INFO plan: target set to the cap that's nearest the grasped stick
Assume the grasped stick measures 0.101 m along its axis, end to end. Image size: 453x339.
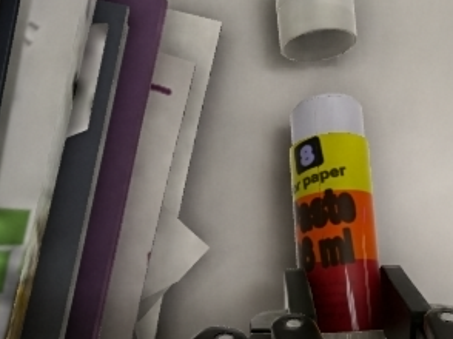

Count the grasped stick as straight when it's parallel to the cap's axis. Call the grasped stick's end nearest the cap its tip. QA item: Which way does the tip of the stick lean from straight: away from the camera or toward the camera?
The tip leans 8° away from the camera.
